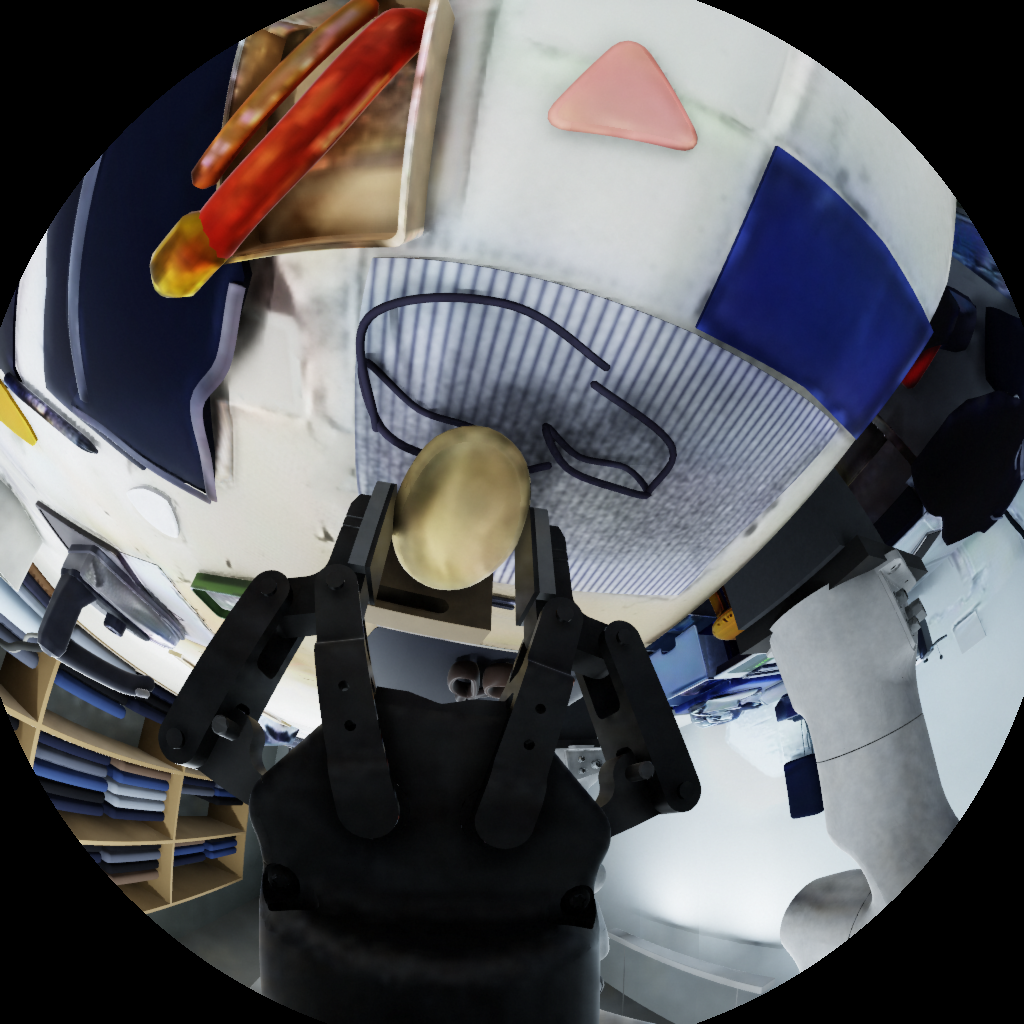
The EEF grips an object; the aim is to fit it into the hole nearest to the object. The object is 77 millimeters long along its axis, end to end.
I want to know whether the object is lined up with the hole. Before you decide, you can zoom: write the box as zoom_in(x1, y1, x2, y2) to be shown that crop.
zoom_in(260, 400, 530, 670)
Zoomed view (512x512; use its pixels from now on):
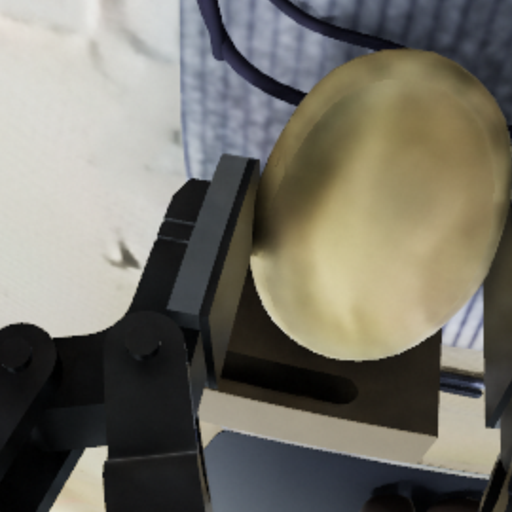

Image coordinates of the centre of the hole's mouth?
(278, 376)

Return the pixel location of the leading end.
(333, 354)

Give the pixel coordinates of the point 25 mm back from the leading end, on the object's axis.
(357, 278)

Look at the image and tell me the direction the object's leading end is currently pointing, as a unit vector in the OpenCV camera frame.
[-0.34, 0.74, 0.58]

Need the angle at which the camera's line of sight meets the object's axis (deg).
40

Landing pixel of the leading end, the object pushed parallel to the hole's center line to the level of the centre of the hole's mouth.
(324, 374)

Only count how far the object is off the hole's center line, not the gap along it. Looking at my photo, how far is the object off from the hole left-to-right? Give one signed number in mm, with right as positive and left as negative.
+10.3 mm

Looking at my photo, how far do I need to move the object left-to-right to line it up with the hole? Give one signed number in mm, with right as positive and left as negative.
-10.3 mm

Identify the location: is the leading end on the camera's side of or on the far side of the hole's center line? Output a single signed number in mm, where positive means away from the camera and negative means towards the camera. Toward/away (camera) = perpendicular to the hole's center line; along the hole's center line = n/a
+4.8

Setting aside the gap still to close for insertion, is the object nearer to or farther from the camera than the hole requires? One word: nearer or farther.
farther

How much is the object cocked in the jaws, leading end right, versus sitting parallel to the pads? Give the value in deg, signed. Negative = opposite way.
-6

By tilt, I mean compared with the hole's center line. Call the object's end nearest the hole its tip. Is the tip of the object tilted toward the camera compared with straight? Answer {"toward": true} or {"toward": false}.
{"toward": true}

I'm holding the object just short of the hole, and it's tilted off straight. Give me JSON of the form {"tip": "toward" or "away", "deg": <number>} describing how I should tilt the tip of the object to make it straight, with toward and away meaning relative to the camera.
{"tip": "away", "deg": 8}
